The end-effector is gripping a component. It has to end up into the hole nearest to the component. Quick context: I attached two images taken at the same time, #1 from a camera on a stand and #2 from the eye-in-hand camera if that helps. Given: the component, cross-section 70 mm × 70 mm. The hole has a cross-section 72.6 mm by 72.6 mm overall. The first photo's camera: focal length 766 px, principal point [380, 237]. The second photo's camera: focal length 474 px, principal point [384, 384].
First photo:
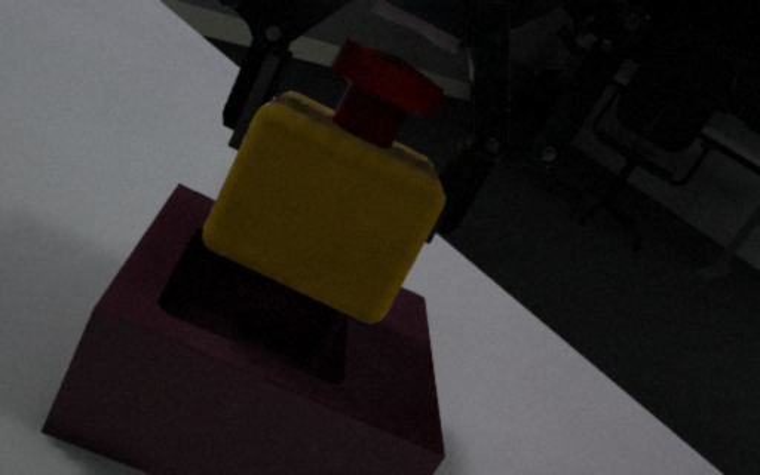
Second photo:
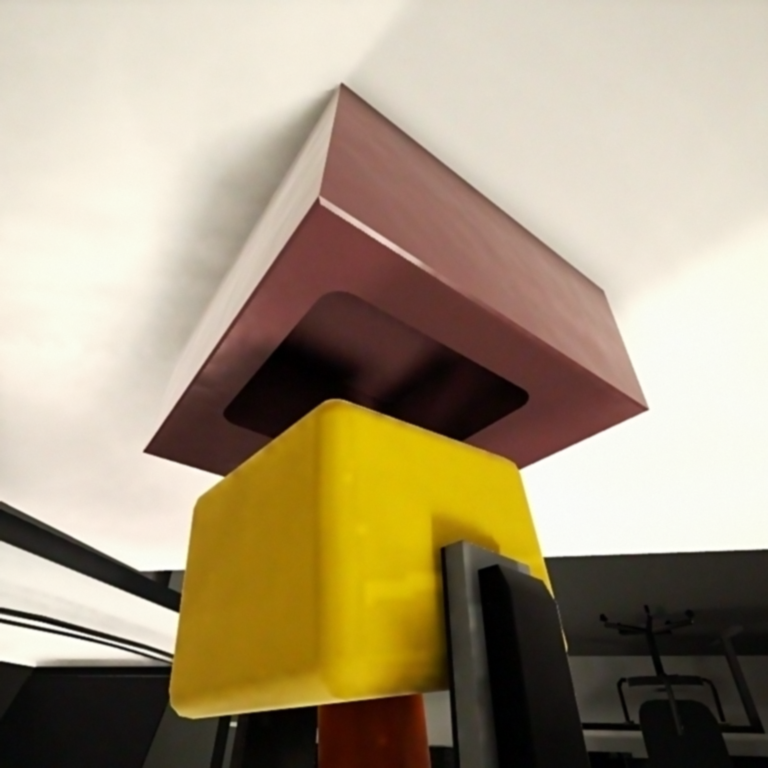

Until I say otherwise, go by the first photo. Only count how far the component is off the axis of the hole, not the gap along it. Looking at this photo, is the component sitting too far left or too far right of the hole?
It's sitting too far right.

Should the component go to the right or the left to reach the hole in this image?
The left

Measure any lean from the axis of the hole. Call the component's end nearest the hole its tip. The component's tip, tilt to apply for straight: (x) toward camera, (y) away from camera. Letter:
y

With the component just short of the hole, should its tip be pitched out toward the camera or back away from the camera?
Back away from the camera

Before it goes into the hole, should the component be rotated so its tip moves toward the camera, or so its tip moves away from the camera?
It should be rotated so its tip moves away from the camera.
